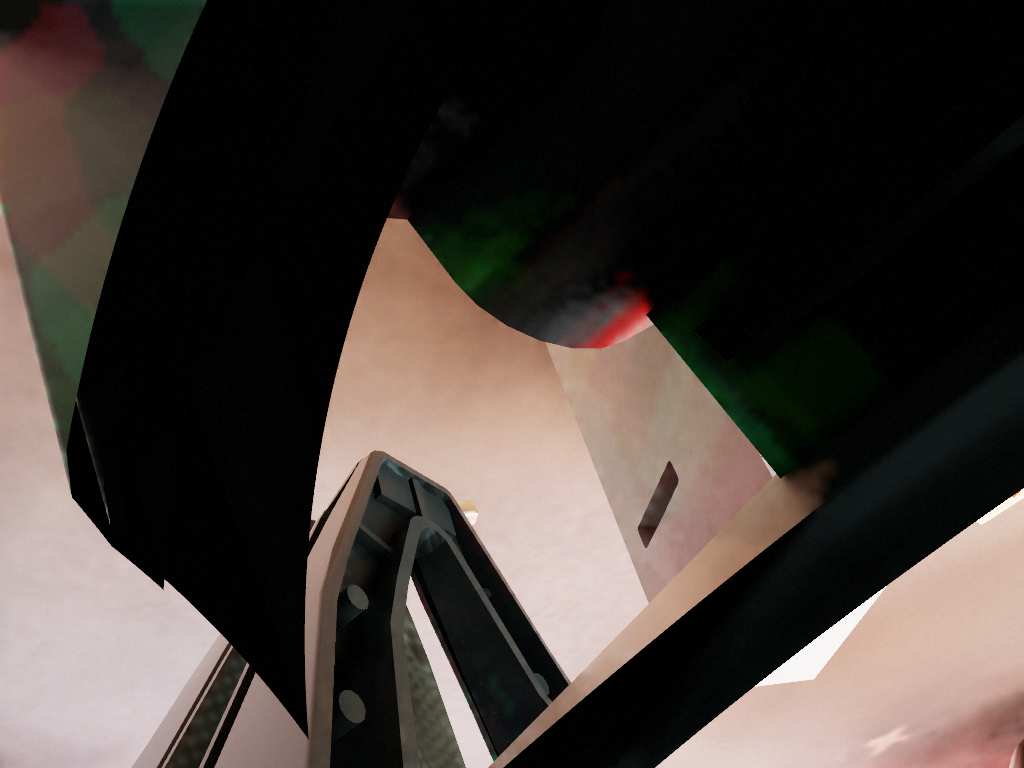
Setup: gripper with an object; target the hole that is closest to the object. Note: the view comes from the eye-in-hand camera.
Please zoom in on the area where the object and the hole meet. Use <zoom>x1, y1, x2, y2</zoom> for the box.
<zoom>380, 320, 690, 630</zoom>
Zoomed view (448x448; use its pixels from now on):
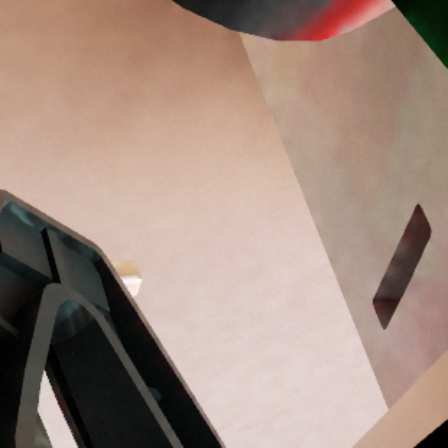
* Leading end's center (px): (137, 277)
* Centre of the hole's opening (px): (401, 269)
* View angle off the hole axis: 63°
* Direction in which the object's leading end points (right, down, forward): [0.93, -0.06, 0.37]
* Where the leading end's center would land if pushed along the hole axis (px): (403, 263)

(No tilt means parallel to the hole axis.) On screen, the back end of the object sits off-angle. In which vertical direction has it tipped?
Down

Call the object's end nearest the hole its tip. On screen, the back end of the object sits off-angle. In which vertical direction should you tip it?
Up

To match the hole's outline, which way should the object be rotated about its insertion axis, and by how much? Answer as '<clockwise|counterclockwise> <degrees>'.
counterclockwise 3

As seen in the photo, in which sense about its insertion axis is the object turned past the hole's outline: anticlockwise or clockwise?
clockwise

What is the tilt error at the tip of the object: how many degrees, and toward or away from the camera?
3° away from the camera

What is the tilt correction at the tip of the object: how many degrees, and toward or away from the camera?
3° toward the camera
